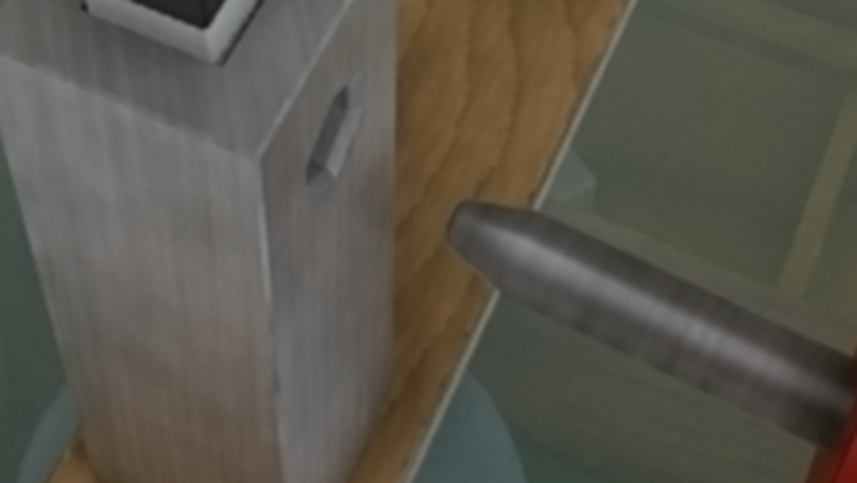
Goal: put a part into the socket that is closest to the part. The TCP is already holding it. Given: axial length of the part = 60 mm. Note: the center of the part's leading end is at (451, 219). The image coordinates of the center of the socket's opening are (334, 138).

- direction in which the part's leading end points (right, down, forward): [-0.89, -0.37, 0.28]
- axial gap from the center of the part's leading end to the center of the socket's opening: 8.4 mm
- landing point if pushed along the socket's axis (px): (338, 172)
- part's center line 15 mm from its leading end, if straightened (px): (668, 310)
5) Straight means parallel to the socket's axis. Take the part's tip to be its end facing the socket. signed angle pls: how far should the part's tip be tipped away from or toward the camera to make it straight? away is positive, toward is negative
+4°
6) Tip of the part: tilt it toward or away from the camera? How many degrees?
Away, 4°
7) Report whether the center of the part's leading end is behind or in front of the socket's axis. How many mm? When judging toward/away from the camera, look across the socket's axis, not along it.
4.6 mm behind
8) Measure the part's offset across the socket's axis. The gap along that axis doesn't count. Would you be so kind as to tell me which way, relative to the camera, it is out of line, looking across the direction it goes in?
Away from the camera
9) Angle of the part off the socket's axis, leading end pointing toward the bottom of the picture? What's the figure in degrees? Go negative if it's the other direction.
-3
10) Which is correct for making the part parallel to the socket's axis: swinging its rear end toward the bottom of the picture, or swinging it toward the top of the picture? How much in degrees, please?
3° up
